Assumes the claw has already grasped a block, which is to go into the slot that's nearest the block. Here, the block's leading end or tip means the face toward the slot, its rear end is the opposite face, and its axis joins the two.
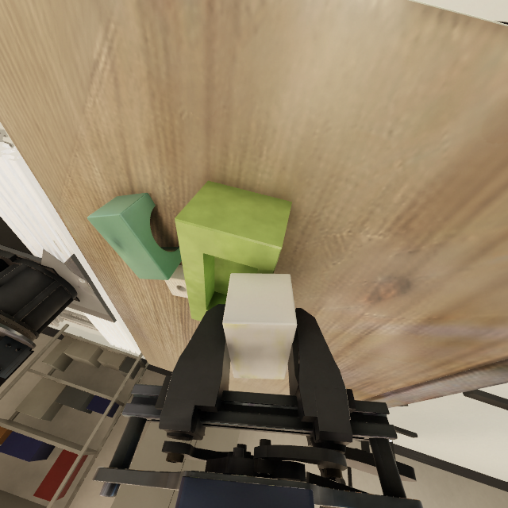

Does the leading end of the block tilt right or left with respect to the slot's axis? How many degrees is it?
Left, 11.0°
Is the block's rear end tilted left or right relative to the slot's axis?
Right
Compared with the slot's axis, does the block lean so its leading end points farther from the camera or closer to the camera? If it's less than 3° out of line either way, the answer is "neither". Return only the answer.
Farther
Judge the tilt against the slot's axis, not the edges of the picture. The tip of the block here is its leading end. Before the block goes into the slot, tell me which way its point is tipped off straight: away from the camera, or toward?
Away
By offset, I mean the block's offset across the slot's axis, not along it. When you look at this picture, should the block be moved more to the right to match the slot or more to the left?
left
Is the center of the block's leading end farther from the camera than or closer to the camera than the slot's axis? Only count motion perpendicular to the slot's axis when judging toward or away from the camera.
Closer
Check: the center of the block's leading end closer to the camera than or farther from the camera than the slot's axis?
Closer
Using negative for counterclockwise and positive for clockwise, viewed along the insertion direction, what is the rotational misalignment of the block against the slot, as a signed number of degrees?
-9.2°
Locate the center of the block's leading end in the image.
(259, 308)
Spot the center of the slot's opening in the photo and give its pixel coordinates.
(227, 292)
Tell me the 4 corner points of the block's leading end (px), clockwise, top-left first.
(230, 272), (290, 273), (281, 334), (238, 333)
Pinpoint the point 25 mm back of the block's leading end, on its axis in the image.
(259, 349)
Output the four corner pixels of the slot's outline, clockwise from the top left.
(202, 253), (258, 268), (245, 321), (206, 309)
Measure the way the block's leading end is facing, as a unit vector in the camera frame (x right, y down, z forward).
[0.03, -0.66, 0.75]
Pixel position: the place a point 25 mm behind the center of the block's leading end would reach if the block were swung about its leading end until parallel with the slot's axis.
(249, 349)
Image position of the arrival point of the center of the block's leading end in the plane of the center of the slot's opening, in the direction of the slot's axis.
(262, 299)
